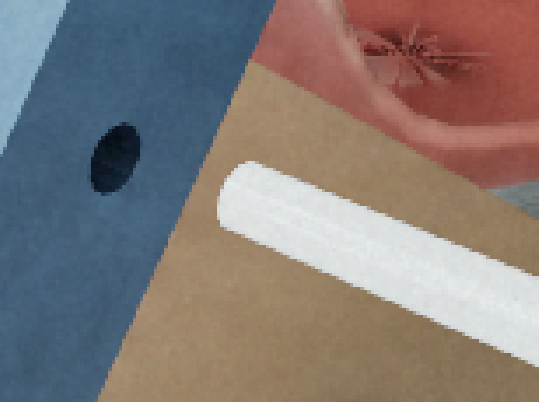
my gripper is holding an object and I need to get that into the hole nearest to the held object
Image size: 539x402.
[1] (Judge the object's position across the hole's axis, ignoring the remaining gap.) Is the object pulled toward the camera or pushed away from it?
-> pulled
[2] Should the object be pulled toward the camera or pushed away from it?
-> pushed
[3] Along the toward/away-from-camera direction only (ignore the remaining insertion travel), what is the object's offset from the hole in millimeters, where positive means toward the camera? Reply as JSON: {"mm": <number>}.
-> {"mm": 1.9}
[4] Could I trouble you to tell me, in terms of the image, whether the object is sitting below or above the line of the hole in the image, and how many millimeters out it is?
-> Above, 1.5 mm
